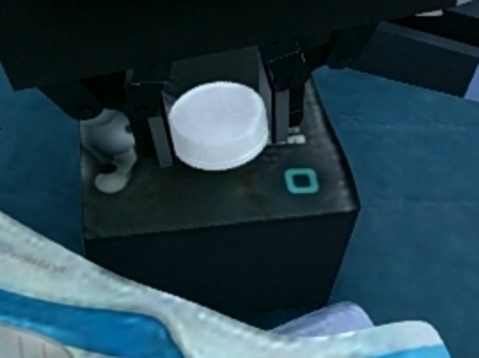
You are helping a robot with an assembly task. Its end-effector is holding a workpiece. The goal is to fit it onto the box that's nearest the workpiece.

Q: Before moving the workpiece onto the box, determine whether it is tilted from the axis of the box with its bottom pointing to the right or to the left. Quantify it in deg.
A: Right, 11.7 degrees

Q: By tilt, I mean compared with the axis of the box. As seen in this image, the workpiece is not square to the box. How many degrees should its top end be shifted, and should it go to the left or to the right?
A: 11.7 degrees, to the right

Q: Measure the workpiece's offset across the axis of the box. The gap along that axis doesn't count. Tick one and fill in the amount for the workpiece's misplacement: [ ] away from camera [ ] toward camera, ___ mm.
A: Toward camera, 13.6 mm

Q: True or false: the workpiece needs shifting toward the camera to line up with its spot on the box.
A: False

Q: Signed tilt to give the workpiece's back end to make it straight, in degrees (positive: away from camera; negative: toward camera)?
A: -7.2°

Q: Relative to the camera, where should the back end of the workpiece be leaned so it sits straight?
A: Toward the camera
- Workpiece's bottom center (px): x=220, y=135
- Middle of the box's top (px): x=211, y=124
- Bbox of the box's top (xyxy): [74, 35, 365, 241]
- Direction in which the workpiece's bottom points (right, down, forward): [0.06, 0.79, 0.61]
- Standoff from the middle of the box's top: 10.0 mm
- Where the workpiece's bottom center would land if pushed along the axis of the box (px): x=218, y=150
